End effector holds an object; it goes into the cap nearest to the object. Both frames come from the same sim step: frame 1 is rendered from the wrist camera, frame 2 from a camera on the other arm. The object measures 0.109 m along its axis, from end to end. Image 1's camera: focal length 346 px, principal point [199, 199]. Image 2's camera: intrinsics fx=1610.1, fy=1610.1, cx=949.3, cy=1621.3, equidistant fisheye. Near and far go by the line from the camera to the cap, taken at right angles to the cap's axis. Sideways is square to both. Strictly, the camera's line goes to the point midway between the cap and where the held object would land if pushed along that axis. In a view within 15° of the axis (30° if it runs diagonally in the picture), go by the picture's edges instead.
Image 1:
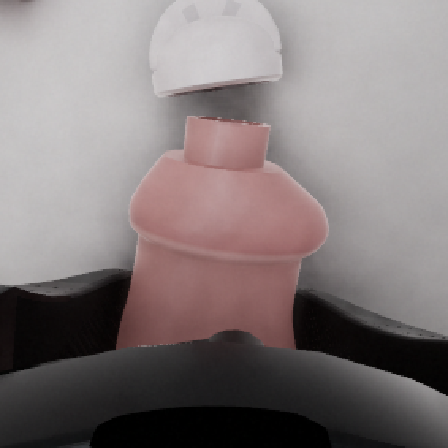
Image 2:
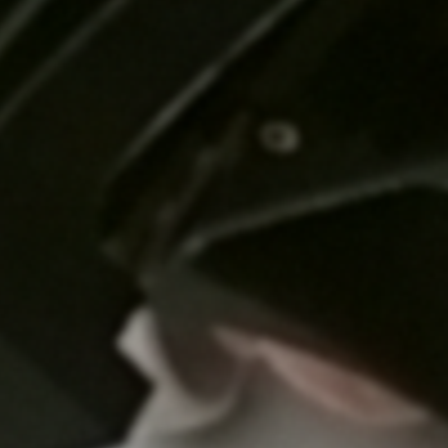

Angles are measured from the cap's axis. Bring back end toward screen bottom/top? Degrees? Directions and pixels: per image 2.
Toward screen top, 8°

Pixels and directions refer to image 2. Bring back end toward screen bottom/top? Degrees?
Toward screen top, 8°

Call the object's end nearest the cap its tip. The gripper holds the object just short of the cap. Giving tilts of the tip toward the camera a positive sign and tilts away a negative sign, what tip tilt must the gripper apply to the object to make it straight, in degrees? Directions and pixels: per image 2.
+12°

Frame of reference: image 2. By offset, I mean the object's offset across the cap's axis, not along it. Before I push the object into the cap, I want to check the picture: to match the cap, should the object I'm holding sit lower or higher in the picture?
lower
